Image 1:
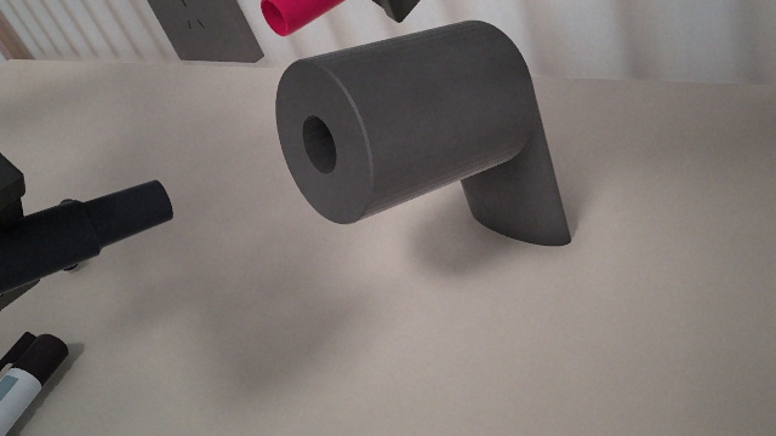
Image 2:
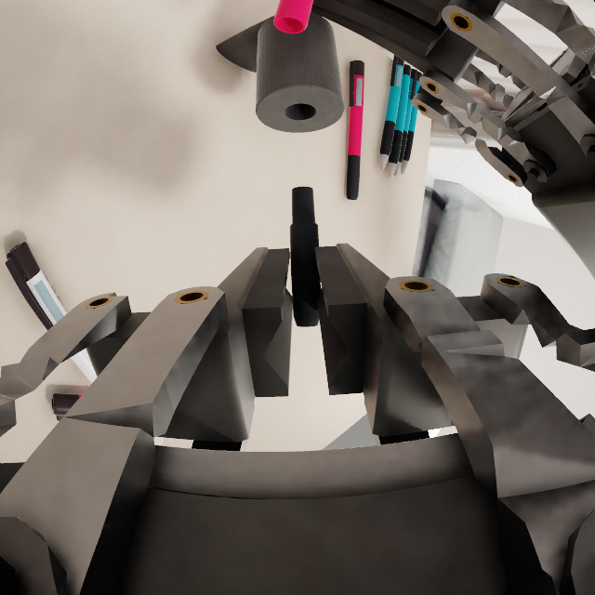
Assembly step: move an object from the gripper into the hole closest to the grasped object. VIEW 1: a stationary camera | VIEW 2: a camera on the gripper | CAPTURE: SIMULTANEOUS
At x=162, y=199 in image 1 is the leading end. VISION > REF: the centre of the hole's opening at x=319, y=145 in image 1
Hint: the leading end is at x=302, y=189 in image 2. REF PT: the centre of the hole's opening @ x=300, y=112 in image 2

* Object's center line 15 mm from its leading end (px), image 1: x=80, y=229
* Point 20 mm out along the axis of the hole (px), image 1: x=233, y=172
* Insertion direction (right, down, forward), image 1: [0.78, -0.32, 0.54]
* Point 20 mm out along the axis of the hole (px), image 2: x=302, y=154
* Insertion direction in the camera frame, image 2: [-0.04, -1.00, -0.01]
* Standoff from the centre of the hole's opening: 34.6 mm
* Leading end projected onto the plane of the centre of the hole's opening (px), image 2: x=298, y=113
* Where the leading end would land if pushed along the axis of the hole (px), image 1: x=320, y=149

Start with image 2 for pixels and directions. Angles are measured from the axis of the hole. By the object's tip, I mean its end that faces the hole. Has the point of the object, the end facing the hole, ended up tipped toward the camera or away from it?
Toward the camera

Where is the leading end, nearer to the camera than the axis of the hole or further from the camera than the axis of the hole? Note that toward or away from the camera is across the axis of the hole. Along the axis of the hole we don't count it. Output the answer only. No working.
Further

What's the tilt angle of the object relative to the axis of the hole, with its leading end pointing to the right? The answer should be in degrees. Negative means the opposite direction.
0

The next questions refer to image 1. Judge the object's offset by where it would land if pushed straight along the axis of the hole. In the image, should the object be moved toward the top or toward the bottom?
Top

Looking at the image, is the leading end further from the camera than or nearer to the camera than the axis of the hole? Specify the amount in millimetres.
0.2 mm further
